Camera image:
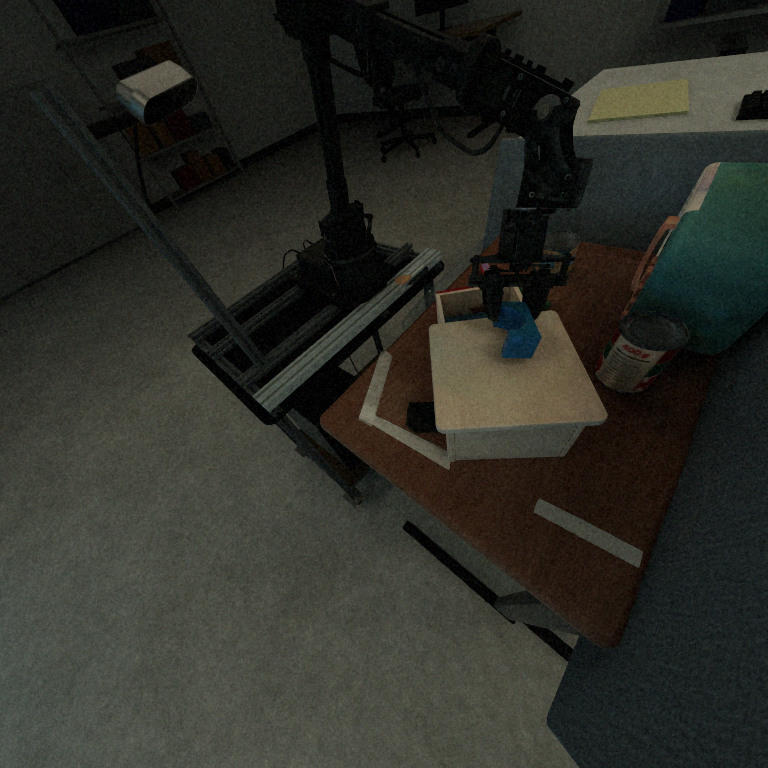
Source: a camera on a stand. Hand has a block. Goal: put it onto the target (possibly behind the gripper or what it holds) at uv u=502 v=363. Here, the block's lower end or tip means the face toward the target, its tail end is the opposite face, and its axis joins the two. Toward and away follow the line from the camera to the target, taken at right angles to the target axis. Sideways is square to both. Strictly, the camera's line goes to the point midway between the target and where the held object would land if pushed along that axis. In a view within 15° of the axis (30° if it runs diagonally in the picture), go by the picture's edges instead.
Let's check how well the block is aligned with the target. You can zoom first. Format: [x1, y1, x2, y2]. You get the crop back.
[340, 220, 650, 530]
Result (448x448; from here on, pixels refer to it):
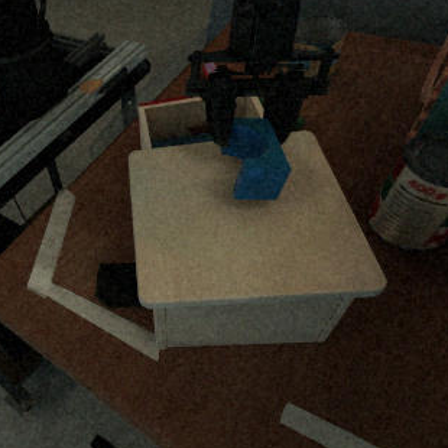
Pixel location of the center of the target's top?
(235, 206)
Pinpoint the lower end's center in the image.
(246, 172)
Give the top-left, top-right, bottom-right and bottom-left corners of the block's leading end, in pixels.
(219, 147), (256, 148), (276, 200), (234, 199)
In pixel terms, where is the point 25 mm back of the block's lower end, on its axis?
(256, 145)
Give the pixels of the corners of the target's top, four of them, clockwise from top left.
(127, 150), (313, 127), (391, 288), (139, 303)
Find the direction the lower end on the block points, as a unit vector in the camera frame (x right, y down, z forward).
[0.03, 0.66, 0.75]
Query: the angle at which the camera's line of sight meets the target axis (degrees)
41°
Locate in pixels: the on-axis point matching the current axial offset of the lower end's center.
(237, 196)
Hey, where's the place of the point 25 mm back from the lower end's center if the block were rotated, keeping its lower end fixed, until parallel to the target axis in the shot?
(251, 147)
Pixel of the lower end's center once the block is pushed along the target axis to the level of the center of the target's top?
(244, 183)
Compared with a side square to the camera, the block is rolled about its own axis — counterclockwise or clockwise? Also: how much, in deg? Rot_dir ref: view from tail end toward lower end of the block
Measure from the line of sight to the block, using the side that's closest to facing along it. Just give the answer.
counterclockwise, 25°
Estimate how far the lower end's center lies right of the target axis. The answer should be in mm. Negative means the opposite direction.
3
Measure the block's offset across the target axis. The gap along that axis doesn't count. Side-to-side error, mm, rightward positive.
3 mm
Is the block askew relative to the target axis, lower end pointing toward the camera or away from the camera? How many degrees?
toward, 7°
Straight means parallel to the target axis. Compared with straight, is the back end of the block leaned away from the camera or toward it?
Away from the camera
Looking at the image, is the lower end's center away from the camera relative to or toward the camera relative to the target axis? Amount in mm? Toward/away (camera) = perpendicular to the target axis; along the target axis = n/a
away, 25 mm
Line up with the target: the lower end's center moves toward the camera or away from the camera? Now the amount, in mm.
toward, 25 mm
